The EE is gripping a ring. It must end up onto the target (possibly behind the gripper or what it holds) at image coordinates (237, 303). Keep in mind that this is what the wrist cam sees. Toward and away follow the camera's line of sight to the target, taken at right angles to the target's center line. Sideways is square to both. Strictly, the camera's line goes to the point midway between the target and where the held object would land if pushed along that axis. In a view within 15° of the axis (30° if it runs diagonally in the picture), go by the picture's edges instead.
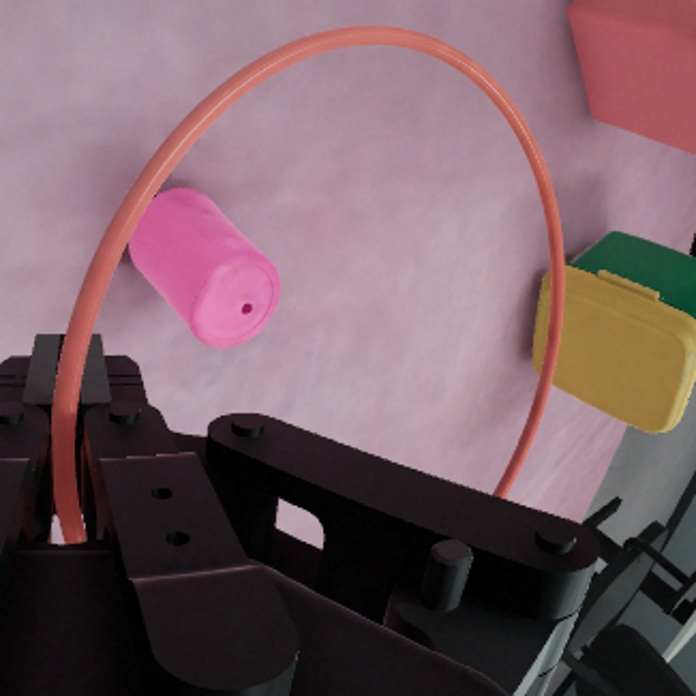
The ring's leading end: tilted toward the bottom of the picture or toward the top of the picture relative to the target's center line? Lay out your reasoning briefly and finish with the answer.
Leading end at (375, 378)
10 mm back along its center line: (409, 390)
If it were straight, that would be at (406, 402)
The difference has a component of 11.5 px toward the top of the picture
At about 5.0 px/mm, that's 11.5 / 5.0 = 2.3 mm
Its rear end leans asin(2.3 / 10) = 13° that way, so its leading end points toward the bottom of the picture
Answer: Down
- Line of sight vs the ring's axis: 49 degrees
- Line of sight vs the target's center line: 43 degrees
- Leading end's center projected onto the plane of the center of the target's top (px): (255, 280)
